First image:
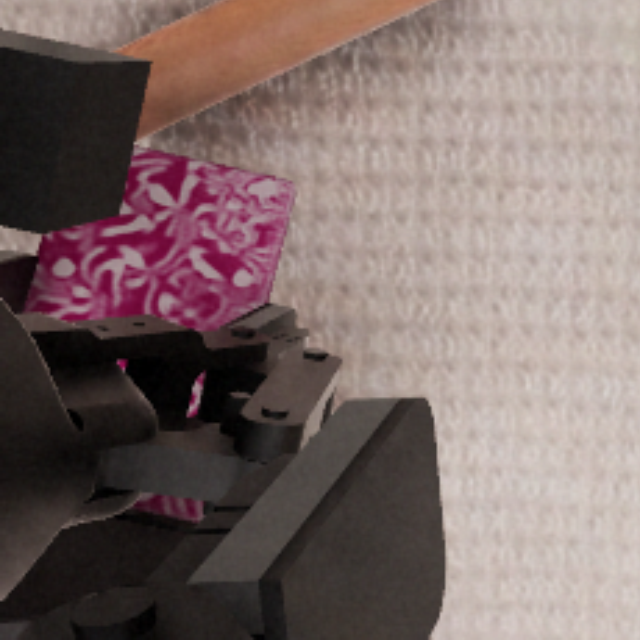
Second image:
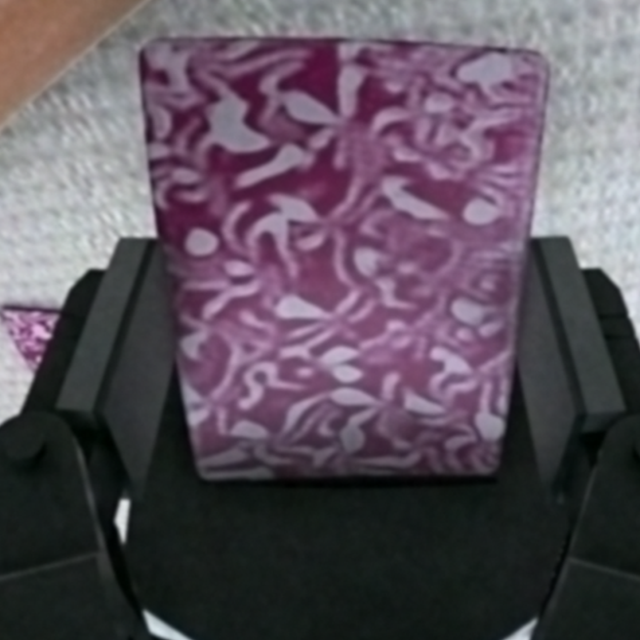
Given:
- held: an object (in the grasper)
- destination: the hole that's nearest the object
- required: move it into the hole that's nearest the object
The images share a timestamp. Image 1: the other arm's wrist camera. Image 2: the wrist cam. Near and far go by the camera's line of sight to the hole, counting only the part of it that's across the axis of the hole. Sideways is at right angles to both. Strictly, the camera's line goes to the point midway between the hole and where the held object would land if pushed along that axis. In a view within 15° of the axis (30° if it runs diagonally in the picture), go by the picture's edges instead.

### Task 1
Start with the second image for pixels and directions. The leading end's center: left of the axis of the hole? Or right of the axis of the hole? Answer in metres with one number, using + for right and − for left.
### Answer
0.0004
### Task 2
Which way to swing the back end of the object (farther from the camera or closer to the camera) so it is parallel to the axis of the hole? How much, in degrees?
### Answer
Closer, 20.3°
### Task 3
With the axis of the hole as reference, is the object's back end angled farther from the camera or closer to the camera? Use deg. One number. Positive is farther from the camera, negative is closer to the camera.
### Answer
20.3
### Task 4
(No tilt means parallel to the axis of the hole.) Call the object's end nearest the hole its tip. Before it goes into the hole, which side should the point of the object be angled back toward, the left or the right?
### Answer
It should be angled back toward the left.
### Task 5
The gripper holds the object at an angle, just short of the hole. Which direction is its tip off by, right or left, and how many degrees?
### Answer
Right, 2.0 degrees
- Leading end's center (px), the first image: (94, 504)
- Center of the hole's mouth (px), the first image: (92, 510)
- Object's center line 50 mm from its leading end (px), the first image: (149, 300)
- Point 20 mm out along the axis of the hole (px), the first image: (104, 435)
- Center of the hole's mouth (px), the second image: (348, 480)
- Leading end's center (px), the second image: (350, 479)
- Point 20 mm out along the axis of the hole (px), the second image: (348, 439)
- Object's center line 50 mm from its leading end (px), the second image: (342, 265)
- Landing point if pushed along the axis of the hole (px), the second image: (350, 483)
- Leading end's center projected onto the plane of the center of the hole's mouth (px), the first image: (93, 511)
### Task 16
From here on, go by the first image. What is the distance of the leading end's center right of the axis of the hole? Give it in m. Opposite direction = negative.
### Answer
0.0001
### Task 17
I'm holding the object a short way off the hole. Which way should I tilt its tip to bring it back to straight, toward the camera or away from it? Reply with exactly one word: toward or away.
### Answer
away
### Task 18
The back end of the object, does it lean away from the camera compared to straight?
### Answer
Yes
